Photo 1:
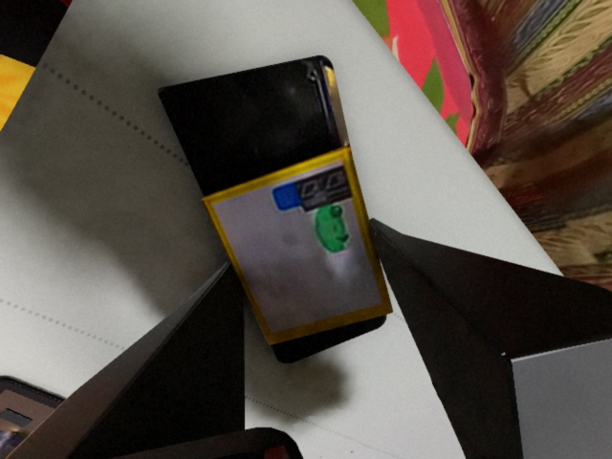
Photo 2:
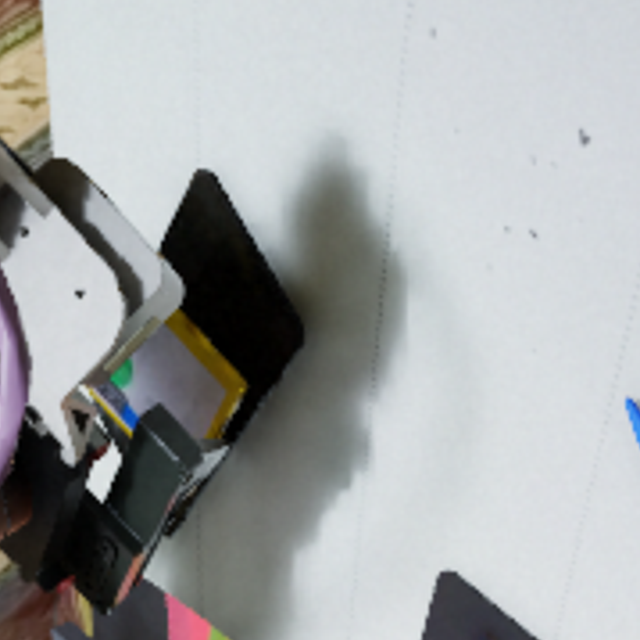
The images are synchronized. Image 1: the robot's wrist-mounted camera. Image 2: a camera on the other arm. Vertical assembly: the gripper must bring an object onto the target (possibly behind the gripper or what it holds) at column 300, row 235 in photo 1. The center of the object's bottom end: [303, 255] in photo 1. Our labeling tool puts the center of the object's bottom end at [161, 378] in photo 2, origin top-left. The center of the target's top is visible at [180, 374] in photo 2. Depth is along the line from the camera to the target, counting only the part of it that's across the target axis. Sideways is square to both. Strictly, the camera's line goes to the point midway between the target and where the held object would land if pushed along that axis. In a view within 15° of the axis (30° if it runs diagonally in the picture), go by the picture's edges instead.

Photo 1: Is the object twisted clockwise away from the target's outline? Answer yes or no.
No

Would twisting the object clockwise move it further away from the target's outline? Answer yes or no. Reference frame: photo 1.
No

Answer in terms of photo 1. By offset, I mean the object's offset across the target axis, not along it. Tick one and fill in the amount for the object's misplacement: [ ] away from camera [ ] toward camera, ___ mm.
Away from camera, 4.6 mm

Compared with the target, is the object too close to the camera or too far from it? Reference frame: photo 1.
Too far

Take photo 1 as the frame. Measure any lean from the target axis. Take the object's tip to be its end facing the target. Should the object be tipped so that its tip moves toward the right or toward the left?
Its tip should move toward the left.
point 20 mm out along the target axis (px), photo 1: [308, 250]
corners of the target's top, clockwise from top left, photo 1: [154, 90], [329, 42], [389, 324], [280, 369]
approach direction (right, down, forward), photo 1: [-0.20, -0.30, 0.93]
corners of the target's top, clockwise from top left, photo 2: [198, 157], [305, 338], [167, 541], [84, 401]
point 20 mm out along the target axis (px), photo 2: [138, 385]
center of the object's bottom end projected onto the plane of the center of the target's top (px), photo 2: [188, 371]
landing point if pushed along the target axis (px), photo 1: [299, 245]

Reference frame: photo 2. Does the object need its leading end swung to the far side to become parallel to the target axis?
no

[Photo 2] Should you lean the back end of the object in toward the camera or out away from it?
away
